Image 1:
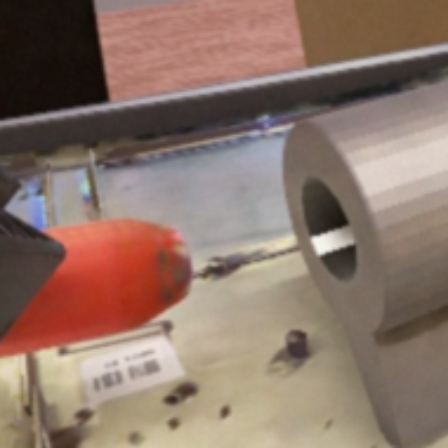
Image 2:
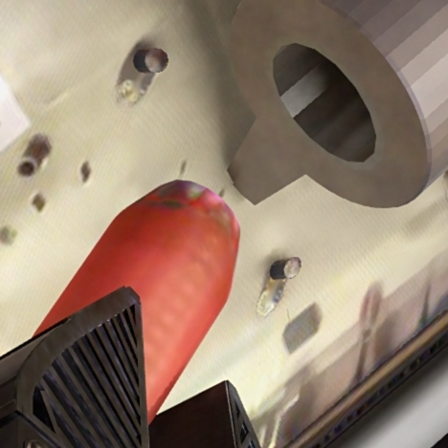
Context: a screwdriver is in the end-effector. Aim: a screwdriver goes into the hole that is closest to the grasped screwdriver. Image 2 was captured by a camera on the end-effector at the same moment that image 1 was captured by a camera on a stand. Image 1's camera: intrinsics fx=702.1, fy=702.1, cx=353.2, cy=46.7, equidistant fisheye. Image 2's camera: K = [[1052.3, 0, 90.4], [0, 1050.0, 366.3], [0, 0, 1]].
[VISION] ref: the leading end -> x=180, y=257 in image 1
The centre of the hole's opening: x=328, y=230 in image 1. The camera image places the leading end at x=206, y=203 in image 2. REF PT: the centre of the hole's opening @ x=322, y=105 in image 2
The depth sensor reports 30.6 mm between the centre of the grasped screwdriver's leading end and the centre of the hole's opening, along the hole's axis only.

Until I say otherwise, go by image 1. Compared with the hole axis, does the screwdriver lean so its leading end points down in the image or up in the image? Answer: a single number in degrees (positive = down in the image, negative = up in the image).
2

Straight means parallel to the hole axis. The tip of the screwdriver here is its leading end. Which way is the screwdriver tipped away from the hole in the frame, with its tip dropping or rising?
dropping

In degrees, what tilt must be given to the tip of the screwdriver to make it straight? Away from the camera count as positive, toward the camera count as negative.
-15°

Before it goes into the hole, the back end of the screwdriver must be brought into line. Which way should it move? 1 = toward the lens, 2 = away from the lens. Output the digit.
2
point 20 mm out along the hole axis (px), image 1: x=236, y=259
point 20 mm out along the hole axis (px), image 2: x=244, y=172
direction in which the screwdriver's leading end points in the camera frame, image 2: [0.53, -0.80, 0.27]
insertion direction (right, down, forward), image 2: [0.73, -0.65, 0.21]
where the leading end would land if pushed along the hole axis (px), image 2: x=330, y=97
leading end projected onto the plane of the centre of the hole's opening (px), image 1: x=323, y=214

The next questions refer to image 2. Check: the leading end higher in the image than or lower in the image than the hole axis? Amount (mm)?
higher, 0.2 mm

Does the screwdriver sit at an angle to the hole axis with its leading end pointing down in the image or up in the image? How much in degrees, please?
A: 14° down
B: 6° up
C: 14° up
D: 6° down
C

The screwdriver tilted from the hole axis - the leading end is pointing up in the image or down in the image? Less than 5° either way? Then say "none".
up
